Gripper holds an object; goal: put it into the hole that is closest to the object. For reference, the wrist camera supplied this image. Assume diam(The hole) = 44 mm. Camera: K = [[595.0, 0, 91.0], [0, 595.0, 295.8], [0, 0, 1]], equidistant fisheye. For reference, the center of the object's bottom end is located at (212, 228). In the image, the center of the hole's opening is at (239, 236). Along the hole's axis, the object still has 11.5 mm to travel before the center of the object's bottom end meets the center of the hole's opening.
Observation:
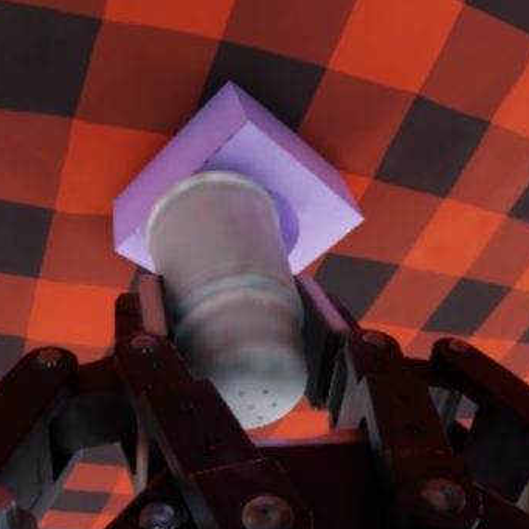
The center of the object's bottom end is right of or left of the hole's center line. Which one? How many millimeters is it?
left, 8.5 mm

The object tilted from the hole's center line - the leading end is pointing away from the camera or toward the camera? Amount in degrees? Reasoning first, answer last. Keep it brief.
If it were straight, the object would be seen about 40° from end-on
It's seen about 35° from end-on
Its tail end leans 40 - 35 = 5° toward the camera, so its leading end points away from the camera
=> away, 5°

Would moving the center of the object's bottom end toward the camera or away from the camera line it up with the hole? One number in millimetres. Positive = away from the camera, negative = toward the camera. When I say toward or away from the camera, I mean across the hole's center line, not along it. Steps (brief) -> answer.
Leading end at (212, 228), hole at (239, 236)
Gap along the axis ≈ 11.5 mm
Pushed straight in, it lands at (207, 207)
Its miss has a component of 36.7 px toward the camera
Scale that way ≈ 2.24 px/mm
Offset = 36.7 / 2.24 = 16.4 mm
=> 16.4

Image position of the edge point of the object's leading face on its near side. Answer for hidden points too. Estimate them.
(196, 171)

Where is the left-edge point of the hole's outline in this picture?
(179, 251)

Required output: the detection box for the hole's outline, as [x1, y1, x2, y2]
[178, 185, 299, 281]

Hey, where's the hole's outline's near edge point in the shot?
(228, 187)

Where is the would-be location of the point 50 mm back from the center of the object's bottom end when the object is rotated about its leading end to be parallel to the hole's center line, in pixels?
(237, 350)
